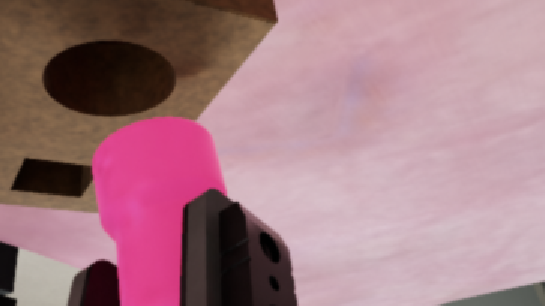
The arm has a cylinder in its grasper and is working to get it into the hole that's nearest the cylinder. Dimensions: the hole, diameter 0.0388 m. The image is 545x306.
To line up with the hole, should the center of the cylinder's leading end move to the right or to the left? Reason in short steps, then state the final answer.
Leading end at (153, 150), hole at (110, 81)
Gap along the axis ≈ 24.4 mm
Pushed straight in, it lands at (151, 76)
Its miss has a component of 40.6 px to the right
Scale that way ≈ 3.42 px/mm
Offset = 40.6 / 3.42 = 11.9 mm
=> Left
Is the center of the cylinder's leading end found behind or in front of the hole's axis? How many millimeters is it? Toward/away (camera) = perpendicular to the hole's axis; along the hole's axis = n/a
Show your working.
Leading end at (153, 150), hole at (110, 81)
Gap along the axis ≈ 24.4 mm
Pushed straight in, it lands at (151, 76)
Its miss has a component of 4.8 px toward the viewer
Scale that way ≈ 1.96 px/mm
Offset = 4.8 / 1.96 = 2.4 mm
=> In front, 2.4 mm
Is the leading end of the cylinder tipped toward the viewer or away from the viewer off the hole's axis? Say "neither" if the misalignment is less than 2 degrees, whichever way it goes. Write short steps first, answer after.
If it were straight, the cylinder would be seen about 62° from end-on
It's seen about 58° from end-on
Its tail end leans 62 - 58 = 4° toward the viewer, so its leading end points away from the viewer
=> Away
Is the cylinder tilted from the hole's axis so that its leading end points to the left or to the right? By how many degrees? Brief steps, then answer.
Leading end at (153, 150)
30 mm back along its center line: (174, 257)
If it were straight, that would be at (156, 263)
The difference has a component of 18.4 px to the right
At about 4.25 px/mm, that's 18.4 / 4.25 = 4.3 mm
Its tail end leans asin(4.3 / 30) = 8° that way, so its leading end points to the left
=> Left, 8 degrees
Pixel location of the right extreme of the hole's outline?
(176, 81)
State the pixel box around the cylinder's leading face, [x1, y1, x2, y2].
[91, 113, 211, 183]
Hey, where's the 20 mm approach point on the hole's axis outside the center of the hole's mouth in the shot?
(108, 141)
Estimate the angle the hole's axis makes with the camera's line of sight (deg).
55 degrees
